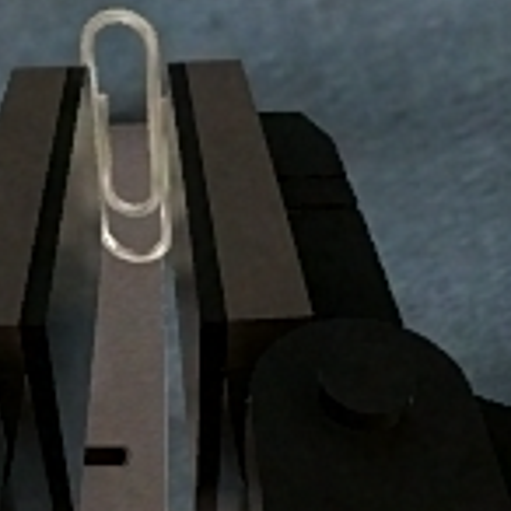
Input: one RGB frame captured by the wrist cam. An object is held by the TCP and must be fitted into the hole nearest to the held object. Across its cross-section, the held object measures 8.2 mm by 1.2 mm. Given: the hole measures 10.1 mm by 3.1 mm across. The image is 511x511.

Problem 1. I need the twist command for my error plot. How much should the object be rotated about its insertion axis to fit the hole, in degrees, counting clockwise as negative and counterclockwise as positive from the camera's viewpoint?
10°
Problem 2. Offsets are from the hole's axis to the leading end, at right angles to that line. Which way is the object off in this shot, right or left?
It's off to the right.
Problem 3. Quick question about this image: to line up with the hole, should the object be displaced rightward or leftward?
It should be displaced leftward.
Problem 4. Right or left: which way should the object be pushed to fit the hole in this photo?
It should be pushed to the left.
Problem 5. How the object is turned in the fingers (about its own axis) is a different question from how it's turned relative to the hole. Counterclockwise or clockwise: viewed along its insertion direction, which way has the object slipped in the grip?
It has slipped clockwise in the grip.
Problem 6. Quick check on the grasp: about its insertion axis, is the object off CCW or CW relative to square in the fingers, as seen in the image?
CW
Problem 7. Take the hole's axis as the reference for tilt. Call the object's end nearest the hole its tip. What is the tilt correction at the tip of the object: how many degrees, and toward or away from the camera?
8° away from the camera
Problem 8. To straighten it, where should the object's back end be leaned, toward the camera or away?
It should be leaned toward the camera.
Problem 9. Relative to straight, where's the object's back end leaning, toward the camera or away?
It's leaning away from the camera.
